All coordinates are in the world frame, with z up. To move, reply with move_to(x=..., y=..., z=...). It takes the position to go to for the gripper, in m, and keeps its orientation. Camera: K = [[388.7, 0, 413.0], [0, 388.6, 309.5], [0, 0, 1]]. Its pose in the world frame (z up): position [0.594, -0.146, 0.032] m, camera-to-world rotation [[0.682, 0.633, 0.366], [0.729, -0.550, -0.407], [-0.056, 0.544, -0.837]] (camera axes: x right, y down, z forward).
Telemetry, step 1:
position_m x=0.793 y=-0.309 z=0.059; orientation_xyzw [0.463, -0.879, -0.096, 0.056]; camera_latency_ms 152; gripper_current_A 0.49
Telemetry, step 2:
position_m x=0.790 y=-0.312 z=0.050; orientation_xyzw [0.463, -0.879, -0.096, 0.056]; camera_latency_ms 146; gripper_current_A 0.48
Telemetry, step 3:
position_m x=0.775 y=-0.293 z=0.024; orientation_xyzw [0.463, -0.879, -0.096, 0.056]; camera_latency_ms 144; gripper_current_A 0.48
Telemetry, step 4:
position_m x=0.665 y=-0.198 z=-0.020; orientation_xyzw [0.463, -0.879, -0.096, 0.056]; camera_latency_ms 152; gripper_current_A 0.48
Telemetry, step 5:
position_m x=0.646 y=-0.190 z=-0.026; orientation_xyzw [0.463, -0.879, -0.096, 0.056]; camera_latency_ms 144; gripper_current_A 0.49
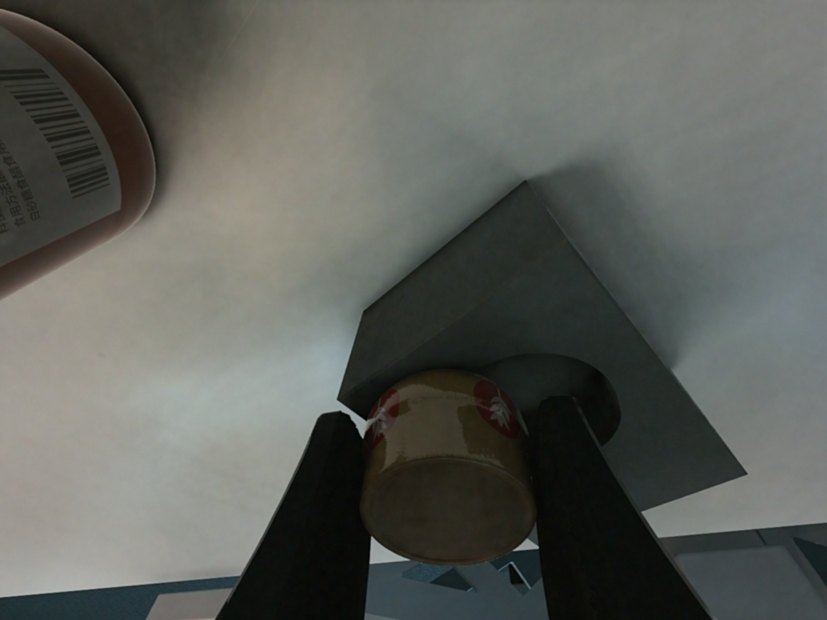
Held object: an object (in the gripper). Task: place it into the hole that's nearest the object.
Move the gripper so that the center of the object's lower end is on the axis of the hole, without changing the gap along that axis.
move_to(x=0.657, y=-0.175, z=-0.026)
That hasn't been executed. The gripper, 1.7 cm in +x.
move_to(x=0.663, y=-0.190, z=-0.026)
